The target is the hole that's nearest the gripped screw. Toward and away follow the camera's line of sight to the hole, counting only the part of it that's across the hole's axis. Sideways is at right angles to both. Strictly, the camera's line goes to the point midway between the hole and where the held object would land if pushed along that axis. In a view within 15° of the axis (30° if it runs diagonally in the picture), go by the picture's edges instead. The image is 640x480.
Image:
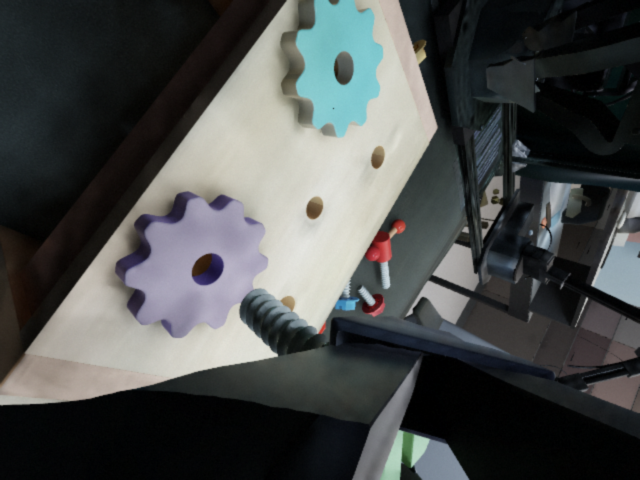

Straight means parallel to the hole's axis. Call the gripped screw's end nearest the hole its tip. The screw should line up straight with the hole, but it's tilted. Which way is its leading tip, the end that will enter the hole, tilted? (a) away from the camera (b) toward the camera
a
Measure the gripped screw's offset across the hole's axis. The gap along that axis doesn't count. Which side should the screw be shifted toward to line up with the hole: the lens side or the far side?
the lens side
